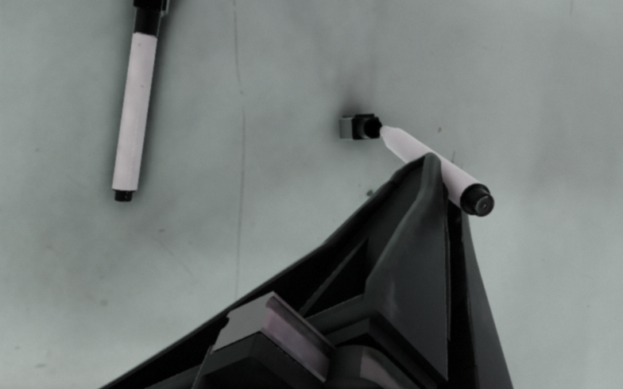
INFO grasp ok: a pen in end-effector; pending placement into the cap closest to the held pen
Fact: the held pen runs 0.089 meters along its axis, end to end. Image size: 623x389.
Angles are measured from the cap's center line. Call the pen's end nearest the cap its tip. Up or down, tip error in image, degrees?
Up 13°
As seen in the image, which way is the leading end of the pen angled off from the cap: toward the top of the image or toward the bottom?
top
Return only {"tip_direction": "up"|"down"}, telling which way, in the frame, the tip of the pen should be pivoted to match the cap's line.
{"tip_direction": "down"}
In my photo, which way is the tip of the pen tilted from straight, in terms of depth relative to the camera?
Away from the camera
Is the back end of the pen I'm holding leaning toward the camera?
Yes.
